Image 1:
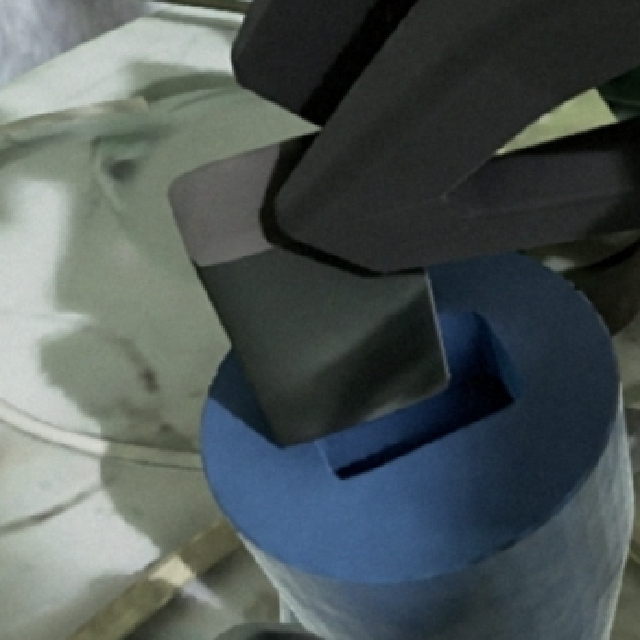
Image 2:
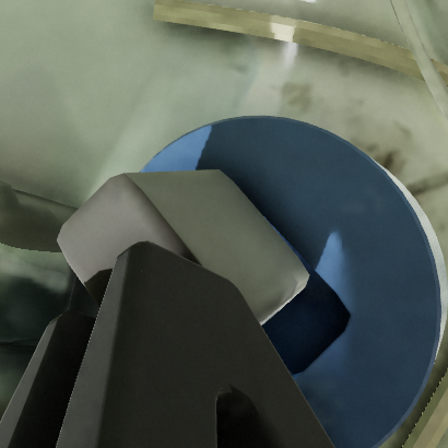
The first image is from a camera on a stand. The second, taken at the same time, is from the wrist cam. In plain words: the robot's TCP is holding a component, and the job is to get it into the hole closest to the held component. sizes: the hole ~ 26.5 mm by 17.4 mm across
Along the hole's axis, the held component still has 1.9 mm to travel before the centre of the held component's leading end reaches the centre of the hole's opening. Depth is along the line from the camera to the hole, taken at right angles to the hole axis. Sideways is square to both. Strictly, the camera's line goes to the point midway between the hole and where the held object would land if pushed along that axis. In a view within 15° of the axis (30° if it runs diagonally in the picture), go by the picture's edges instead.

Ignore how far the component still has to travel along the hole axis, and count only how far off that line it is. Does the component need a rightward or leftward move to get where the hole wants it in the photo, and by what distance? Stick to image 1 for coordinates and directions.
Rightward, 6.0 mm
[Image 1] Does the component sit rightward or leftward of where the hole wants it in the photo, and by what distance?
Leftward, 6.0 mm
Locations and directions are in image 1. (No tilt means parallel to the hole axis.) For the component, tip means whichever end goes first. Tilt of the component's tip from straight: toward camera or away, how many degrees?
Away, 4°
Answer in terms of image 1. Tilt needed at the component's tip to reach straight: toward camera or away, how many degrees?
Toward, 4°
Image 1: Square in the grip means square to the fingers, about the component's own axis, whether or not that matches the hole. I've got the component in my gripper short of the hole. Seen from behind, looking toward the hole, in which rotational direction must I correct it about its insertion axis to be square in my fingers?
Clockwise
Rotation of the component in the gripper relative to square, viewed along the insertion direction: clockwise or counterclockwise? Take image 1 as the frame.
Counterclockwise
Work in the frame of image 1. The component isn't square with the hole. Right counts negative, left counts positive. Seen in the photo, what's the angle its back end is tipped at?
-3°
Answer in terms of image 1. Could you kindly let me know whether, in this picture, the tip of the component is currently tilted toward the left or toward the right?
The tip is tilted toward the left.
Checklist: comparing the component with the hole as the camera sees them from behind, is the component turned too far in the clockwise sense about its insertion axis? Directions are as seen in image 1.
Yes
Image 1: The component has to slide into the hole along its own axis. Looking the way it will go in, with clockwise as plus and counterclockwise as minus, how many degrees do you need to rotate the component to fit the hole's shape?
-3°
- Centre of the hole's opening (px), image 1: (410, 391)
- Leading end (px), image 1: (355, 385)
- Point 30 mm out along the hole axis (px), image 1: (347, 224)
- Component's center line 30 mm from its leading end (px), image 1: (300, 226)
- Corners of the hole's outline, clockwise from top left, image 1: (289, 387), (477, 304), (533, 394), (336, 487)
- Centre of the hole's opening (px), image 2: (253, 287)
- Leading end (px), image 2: (237, 245)
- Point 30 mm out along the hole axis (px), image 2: (187, 302)
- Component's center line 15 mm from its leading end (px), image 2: (204, 256)
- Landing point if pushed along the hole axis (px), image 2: (240, 245)
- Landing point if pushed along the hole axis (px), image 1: (359, 394)
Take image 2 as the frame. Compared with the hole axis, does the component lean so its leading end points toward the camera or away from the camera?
Toward
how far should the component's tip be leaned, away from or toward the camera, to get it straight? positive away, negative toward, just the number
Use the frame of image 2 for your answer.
+2°
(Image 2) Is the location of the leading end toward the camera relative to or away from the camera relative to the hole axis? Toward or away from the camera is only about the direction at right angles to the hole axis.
Away
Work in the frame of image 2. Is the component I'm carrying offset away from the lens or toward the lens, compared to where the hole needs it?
It's offset away from the lens.
